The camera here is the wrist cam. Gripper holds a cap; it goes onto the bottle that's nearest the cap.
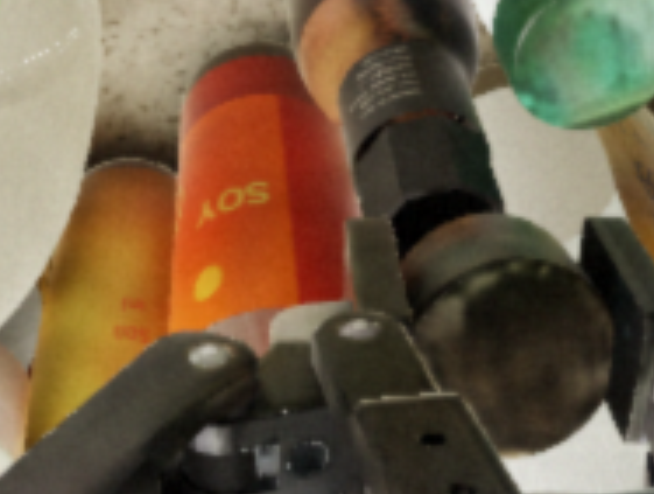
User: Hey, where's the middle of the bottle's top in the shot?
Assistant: (441, 238)

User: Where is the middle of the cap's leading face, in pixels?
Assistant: (485, 306)

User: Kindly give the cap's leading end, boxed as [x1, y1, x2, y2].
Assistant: [387, 212, 579, 395]

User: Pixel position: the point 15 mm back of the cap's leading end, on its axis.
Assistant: (500, 341)

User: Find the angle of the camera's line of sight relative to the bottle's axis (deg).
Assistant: 44°

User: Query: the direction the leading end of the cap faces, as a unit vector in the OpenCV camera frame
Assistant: [-0.01, -0.26, 0.96]

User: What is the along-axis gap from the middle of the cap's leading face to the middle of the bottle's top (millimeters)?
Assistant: 25.1 mm

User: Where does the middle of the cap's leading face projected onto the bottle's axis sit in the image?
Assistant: (465, 334)

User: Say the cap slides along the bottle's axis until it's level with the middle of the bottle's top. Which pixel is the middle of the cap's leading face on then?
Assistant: (458, 210)

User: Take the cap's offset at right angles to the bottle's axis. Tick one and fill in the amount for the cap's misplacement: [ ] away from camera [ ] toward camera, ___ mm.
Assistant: Toward camera, 5.8 mm

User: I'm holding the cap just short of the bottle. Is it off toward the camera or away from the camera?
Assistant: It's off toward the camera.

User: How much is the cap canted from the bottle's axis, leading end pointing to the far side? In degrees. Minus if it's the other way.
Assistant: +25

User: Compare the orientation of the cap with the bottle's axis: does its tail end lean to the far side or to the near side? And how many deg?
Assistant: near side, 25°
